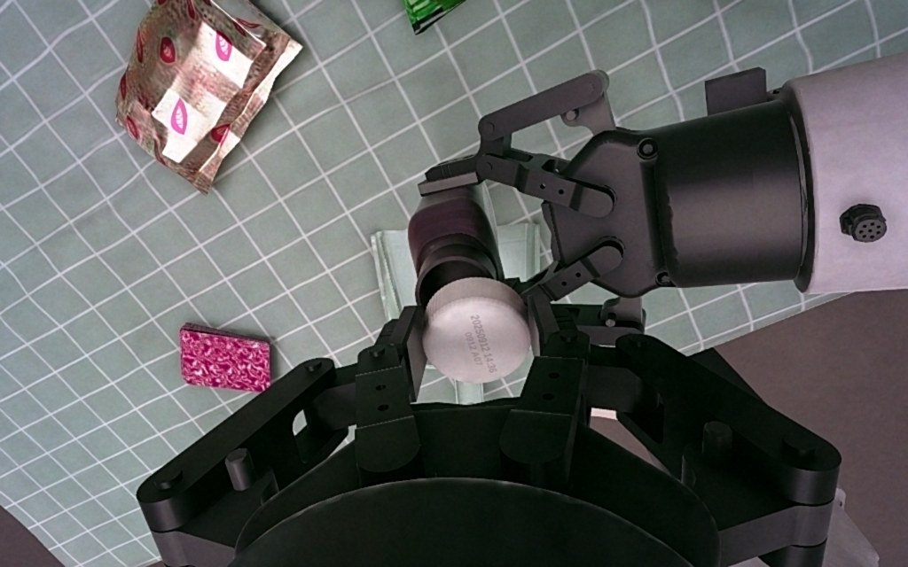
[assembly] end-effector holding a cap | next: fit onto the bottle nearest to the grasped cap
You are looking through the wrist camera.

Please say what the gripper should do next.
Swing the cap's tail end 11 degrees towards the camera, pivoting on its leading end. Move the cap 8.6 mm left and 5.7 mm towards the camera. Then push it straight on.
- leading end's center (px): (475, 320)
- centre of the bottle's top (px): (456, 295)
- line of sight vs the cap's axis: 37 degrees
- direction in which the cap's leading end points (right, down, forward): [0.02, -0.54, 0.84]
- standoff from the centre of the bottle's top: 10.8 mm
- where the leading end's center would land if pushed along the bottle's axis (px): (475, 308)
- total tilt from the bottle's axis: 11 degrees
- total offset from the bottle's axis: 10.3 mm
